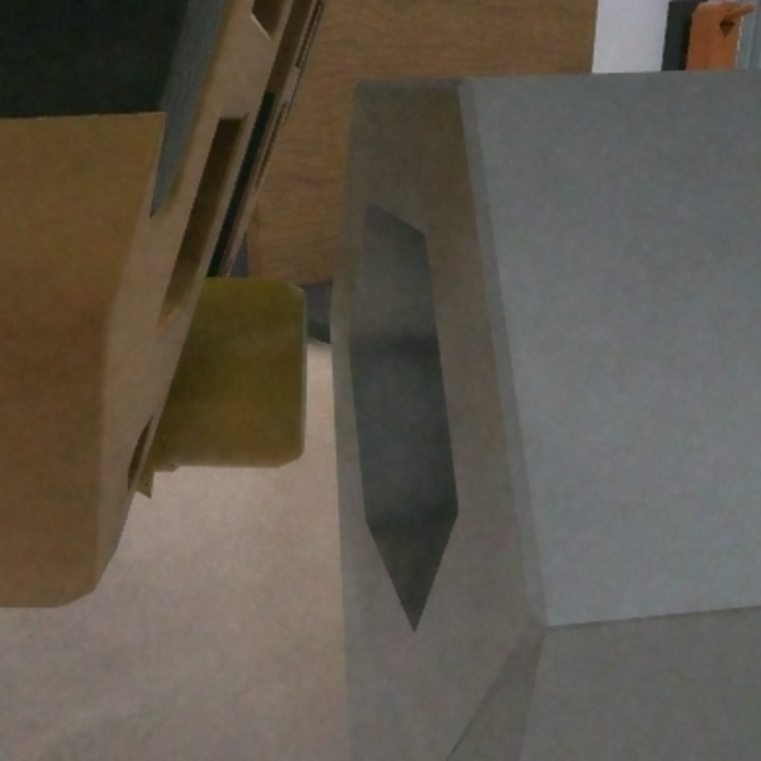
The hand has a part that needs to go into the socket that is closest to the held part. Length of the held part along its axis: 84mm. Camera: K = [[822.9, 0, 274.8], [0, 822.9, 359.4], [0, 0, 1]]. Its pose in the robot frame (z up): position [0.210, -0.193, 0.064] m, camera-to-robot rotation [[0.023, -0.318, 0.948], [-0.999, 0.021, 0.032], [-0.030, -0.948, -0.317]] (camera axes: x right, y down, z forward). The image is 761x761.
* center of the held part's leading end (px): (305, 373)
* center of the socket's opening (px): (389, 406)
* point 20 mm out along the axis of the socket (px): (121, 425)
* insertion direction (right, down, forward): [0.99, -0.06, 0.09]
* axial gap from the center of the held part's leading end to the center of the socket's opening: 6 mm
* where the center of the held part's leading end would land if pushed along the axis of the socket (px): (376, 369)
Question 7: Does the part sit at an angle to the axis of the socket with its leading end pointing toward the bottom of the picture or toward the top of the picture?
down
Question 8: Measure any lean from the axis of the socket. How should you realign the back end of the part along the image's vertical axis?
Tilt it down
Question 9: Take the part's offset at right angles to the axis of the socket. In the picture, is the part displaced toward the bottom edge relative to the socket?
No
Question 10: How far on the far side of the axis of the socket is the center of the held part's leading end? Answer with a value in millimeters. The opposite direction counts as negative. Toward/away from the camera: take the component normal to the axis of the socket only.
4
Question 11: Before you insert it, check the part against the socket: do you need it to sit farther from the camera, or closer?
Closer
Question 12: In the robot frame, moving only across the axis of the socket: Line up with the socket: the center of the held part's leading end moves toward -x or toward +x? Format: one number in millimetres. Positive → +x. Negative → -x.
-4
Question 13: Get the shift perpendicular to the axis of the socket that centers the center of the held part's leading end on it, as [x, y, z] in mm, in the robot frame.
[-4.3, -0.6, -1.5]
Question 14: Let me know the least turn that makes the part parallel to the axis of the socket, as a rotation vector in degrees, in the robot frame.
[-1, 0, 10]
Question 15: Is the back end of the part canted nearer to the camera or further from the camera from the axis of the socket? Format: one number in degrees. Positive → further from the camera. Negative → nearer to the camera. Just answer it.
9
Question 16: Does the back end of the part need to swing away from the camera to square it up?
No
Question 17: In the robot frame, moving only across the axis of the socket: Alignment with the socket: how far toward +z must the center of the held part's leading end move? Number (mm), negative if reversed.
-1
